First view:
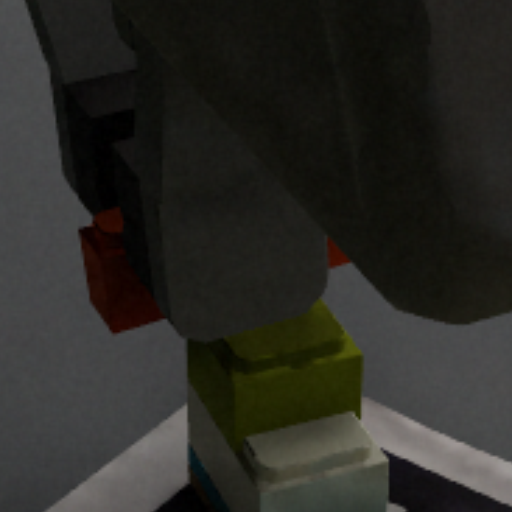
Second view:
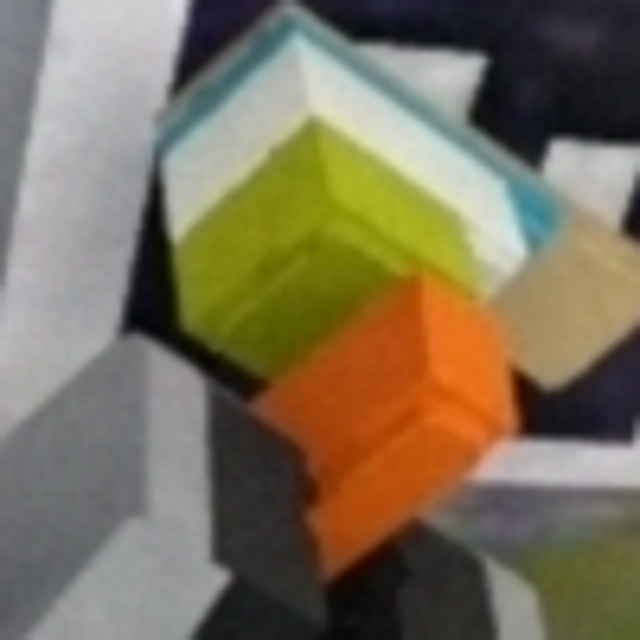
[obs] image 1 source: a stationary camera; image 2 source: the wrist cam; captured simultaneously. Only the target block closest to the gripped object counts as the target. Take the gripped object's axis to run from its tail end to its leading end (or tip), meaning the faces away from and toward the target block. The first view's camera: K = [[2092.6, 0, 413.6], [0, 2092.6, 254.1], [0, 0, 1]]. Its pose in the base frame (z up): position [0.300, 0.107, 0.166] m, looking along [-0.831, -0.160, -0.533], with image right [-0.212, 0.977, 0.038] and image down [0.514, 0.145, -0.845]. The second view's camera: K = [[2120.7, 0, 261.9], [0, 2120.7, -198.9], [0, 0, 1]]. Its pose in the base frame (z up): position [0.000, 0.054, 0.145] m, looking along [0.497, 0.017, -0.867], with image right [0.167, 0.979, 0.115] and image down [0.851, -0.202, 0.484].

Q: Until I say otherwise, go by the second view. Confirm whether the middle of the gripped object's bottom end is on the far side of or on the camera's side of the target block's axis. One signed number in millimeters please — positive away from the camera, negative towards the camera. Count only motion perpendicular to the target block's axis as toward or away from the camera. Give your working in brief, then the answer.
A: The second view: leading end at (300, 421), target block at (339, 332)
The first view: leading end at (235, 278), target block at (273, 318)
Let g be the gap along the axis, d the offset away from the second view's camera, and s the offset to the right in the second view
s ≈ -3.9 mm
In the second view it looks 5.4 mm out along the axis: 0.69 g + 0.72 d + 0.01 s = 5.4
In the first view it looks 4.4 mm out along the axis: 0.83 g - 0.54 d - 0.16 s = 4.4
Solving: g = 5.8 mm, d = 2.0 mm
Final answer: 2.0

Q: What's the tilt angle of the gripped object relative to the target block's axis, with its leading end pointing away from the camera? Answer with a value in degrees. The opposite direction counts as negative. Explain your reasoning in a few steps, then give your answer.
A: If it were straight, the gripped object would be seen about 46° from end-on
It's seen about 47° from end-on
Its tail end leans 47 - 46 = 1° away from the camera, so its leading end points towards the camera
Final answer: -1

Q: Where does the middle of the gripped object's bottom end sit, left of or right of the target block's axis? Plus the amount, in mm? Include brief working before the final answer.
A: Leading end at (300, 421), target block at (339, 332)
Gap along the axis ≈ 5.9 mm
Pushed straight on, it lands at (290, 361)
Its miss has a component of 53.7 px left
Scale that way ≈ 13.9 px/mm
Offset = 53.7 / 13.9 = 3.9 mm
Final answer: Left, 3.9 mm
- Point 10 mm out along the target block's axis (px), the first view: (273, 243)
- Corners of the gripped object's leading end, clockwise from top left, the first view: (90, 302), (349, 225), (377, 254), (112, 335)
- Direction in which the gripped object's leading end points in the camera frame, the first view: [0.06, 0.85, 0.52]
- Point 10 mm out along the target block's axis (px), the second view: (360, 435)
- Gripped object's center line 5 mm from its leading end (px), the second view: (303, 478)
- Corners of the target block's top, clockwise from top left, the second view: (202, 346), (337, 226), (473, 317), (340, 431)
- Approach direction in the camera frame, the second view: [-0.12, -0.48, 0.87]
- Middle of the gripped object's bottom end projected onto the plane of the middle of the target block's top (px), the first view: (235, 321)
